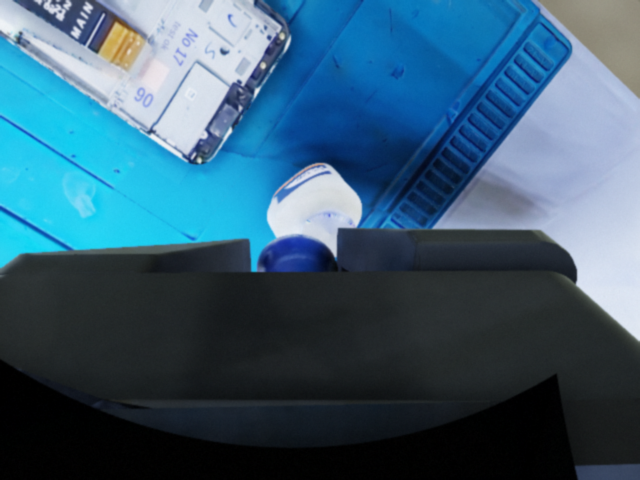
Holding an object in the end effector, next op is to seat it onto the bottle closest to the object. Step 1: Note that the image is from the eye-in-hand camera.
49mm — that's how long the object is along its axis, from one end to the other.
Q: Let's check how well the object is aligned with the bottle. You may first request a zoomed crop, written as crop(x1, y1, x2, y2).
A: crop(190, 160, 390, 360)
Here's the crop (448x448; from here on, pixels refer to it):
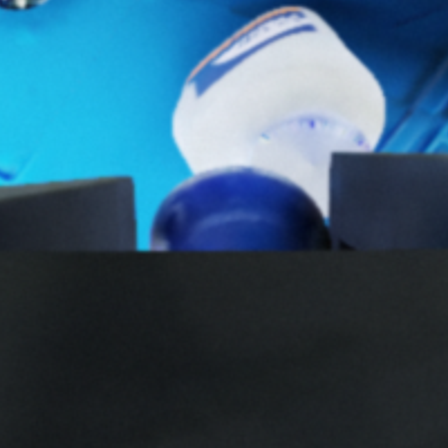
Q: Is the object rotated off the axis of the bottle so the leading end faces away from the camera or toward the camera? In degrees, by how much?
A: 0.2° toward
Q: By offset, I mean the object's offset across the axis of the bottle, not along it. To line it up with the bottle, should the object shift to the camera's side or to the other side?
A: the camera's side
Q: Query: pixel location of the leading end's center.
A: [239, 242]
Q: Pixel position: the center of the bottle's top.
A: [311, 166]
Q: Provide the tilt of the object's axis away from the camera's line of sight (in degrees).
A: 20.0
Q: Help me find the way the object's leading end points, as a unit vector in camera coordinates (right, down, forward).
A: [-0.10, -0.28, 0.95]
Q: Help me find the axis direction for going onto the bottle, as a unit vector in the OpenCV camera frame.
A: [-0.08, -0.28, 0.96]
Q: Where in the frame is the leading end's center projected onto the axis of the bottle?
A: [328, 209]
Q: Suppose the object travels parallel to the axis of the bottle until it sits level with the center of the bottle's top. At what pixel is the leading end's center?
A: [234, 195]
